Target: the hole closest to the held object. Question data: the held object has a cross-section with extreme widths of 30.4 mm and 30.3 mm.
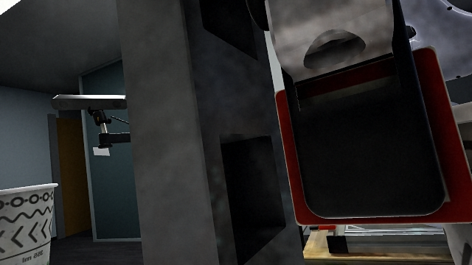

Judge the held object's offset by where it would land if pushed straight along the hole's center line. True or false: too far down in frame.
False
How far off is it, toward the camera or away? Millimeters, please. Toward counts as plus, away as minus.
-2 mm
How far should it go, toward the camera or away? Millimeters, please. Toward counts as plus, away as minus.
+2 mm
